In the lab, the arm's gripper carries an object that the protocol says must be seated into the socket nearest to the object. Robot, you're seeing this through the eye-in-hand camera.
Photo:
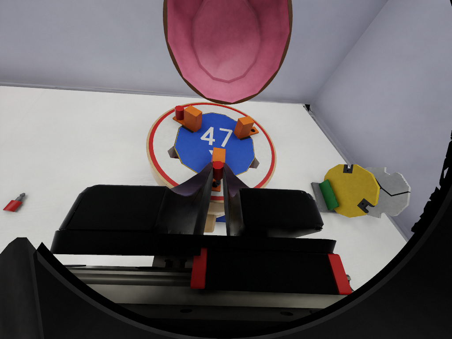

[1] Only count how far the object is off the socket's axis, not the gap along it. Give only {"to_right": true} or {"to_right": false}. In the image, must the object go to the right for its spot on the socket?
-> {"to_right": false}
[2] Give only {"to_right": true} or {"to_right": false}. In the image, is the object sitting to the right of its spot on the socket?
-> {"to_right": true}
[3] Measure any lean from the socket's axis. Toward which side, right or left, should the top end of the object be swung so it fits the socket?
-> right
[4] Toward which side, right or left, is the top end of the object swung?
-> left
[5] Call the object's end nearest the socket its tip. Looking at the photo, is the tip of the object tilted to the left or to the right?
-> To the right.
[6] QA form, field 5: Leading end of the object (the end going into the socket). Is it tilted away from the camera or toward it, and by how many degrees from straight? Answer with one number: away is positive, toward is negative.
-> -11°
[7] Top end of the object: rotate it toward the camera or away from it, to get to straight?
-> Toward
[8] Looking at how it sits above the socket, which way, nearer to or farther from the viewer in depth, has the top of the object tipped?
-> Away from the viewer
